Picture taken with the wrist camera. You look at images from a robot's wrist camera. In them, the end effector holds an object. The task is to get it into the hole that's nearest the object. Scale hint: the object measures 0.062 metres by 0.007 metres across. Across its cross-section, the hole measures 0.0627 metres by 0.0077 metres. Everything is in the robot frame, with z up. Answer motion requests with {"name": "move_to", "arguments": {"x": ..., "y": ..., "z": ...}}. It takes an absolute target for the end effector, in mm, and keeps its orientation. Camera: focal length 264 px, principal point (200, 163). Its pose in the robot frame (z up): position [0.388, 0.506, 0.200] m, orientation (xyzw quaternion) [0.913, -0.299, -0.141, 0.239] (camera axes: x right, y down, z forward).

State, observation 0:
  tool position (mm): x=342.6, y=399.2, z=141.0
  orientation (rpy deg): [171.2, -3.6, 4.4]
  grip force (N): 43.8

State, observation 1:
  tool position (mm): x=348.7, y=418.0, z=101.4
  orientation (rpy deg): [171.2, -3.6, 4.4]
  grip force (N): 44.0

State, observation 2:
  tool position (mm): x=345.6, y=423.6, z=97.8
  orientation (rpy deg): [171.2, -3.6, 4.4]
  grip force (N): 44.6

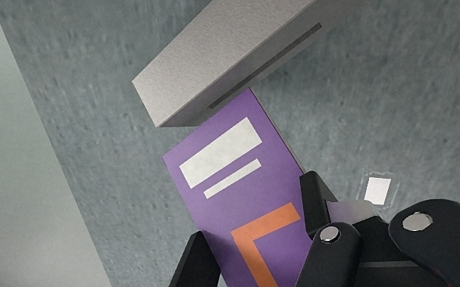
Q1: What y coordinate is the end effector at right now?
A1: 423.6 mm

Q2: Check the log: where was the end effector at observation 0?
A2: x=342.6, y=399.2, z=141.0
